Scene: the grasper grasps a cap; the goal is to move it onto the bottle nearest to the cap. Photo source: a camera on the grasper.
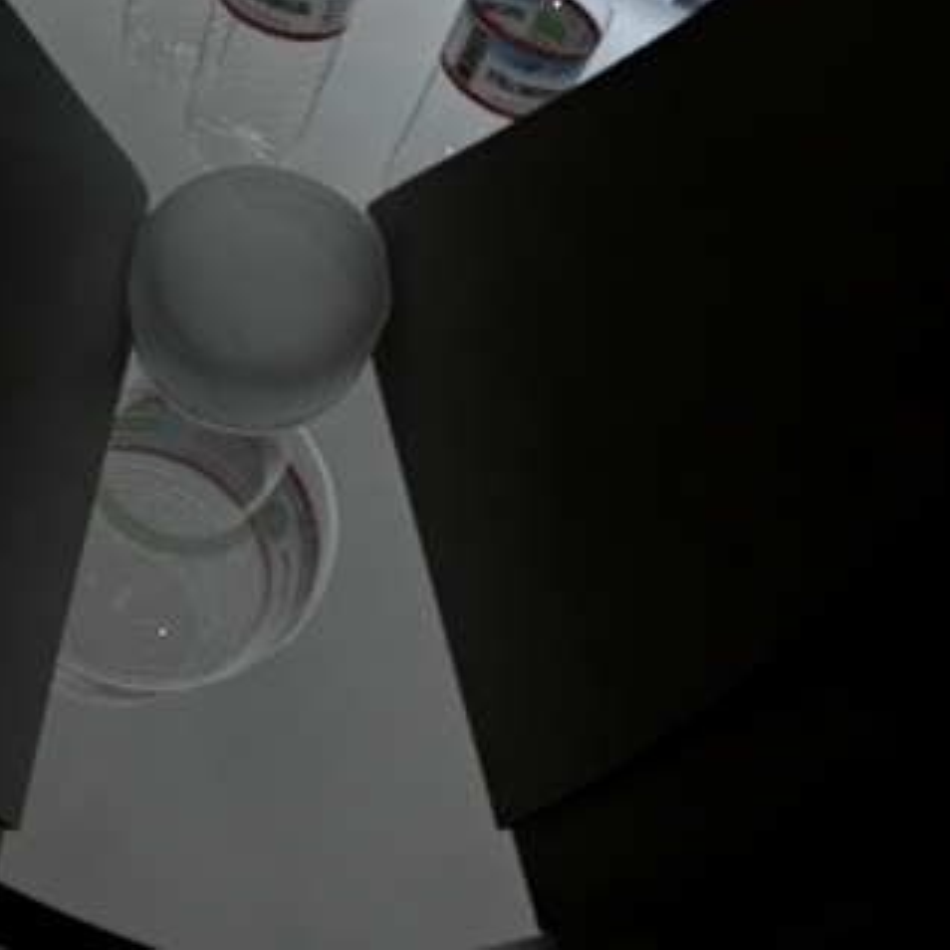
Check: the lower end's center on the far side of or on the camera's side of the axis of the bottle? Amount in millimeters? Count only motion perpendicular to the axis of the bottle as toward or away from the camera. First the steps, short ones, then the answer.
Lower end at [251, 323], bottle at [185, 460]
Gap along the axis ≈ 29.9 mm
Pushed straight on, it lands at [205, 420]
Its miss has a component of 44.2 px away from the camera
Scale that way ≈ 5.95 px/mm
Offset = 44.2 / 5.95 = 7.4 mm
Answer: Far side, 7.4 mm

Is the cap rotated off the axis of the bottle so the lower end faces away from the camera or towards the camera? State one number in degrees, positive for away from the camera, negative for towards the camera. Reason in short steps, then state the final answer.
If it were straight, the cap would be seen about 34° from end-on
It's seen about 26° from end-on
Its top leans 34 - 26 = 8° towards the camera, so its lower end points away from the camera
Answer: 8
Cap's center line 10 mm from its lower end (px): [258, 284]
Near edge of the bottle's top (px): [143, 545]
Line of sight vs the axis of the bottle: 23°
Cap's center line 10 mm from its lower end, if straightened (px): [273, 277]
